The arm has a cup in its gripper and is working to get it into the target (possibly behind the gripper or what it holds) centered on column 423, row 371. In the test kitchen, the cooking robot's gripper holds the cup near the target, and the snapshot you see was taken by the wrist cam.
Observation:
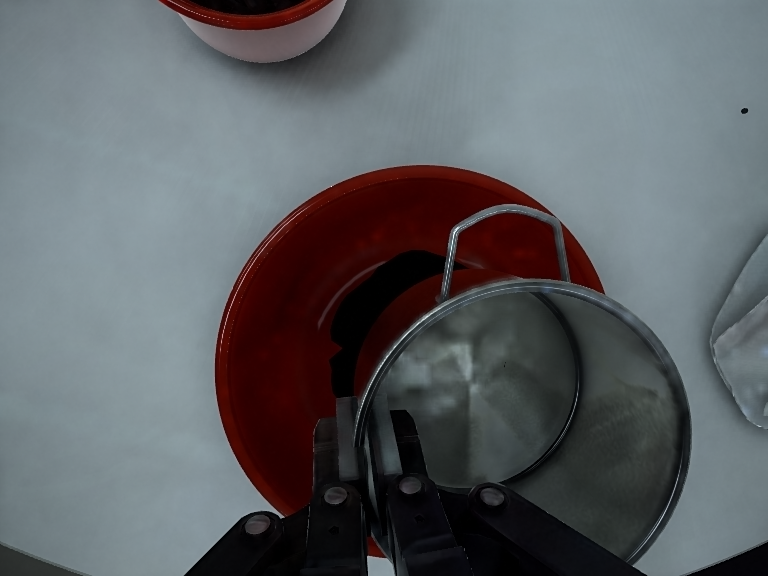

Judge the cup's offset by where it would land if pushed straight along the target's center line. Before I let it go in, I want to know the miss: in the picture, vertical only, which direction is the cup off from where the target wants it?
Down
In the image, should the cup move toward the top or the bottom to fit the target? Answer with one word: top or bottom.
top
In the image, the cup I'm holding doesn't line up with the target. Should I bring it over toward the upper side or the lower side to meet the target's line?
upper
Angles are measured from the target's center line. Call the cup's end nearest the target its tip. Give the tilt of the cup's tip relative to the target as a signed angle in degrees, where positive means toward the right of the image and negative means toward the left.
+2°
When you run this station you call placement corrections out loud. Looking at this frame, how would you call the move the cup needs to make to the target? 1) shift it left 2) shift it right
1
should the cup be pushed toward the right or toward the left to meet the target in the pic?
toward the left
